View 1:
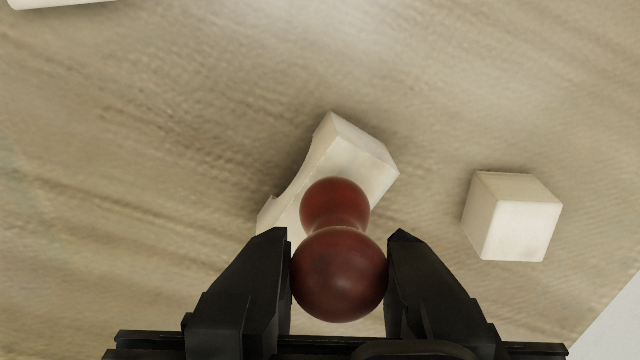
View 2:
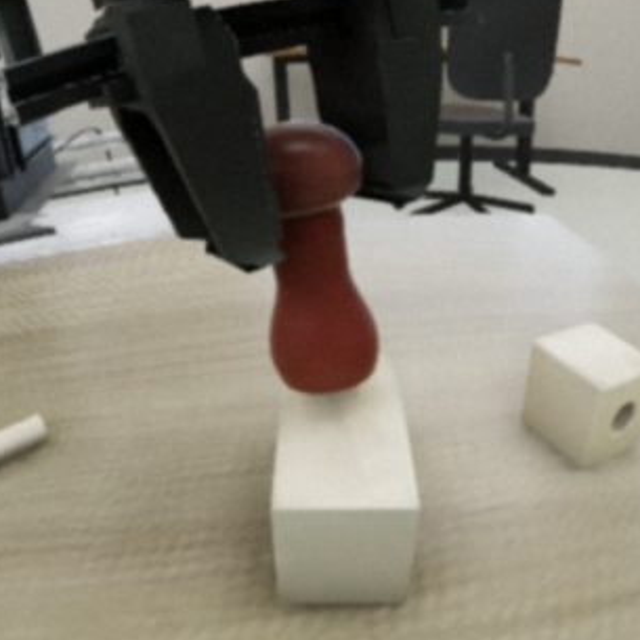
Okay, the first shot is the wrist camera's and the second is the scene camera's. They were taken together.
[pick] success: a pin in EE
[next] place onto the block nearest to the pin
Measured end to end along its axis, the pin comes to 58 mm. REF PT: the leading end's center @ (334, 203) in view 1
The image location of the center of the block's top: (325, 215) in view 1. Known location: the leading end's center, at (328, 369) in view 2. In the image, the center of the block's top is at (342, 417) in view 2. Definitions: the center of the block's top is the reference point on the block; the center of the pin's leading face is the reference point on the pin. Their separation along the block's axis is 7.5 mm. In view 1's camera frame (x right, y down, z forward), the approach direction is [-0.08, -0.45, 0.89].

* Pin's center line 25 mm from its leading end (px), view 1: (336, 236)
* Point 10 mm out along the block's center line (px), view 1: (327, 229)
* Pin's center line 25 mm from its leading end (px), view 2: (311, 270)
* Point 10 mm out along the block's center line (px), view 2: (342, 381)
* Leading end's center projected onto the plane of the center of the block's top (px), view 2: (328, 396)
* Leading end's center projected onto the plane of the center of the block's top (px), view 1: (332, 194)

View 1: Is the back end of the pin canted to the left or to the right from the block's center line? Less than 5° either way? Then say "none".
none

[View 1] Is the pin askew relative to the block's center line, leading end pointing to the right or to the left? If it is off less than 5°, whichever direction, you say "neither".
neither

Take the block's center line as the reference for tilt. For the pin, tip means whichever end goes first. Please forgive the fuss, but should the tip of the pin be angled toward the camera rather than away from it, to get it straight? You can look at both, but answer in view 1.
Yes

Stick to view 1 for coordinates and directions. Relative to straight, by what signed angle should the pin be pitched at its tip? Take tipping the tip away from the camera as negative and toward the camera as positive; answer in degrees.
+6°

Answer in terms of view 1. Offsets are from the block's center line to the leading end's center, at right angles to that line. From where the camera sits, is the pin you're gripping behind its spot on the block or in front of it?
In front

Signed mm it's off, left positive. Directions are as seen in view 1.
-4 mm
